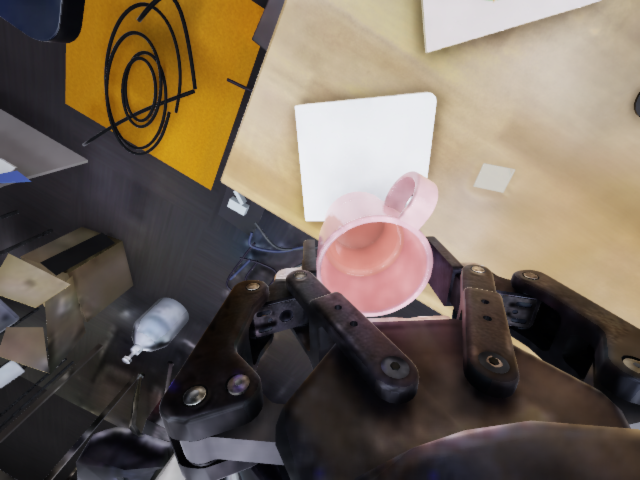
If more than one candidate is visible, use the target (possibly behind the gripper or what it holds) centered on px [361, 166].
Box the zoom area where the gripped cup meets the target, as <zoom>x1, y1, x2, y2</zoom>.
<zoom>230, 40, 570, 380</zoom>
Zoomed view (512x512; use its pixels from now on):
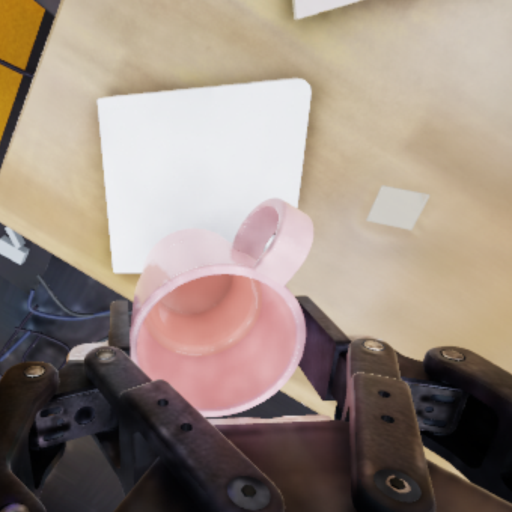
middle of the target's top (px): (197, 190)
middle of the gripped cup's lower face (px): (190, 274)
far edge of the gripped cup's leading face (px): (178, 316)
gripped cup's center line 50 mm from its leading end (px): (209, 326)
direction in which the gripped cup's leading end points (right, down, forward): [-0.03, -0.45, 0.89]
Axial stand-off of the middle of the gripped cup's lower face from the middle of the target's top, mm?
Unclear at this size: roughly 10 to 34 mm. A closer look would settle it.
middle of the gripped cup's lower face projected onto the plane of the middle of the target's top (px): (195, 253)
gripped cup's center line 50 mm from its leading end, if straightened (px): (175, 330)
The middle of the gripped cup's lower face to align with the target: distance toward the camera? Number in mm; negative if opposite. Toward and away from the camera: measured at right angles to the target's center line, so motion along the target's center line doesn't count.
32.6
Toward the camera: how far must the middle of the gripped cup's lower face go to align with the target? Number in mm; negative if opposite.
32.6
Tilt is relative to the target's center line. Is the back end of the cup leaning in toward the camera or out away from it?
toward
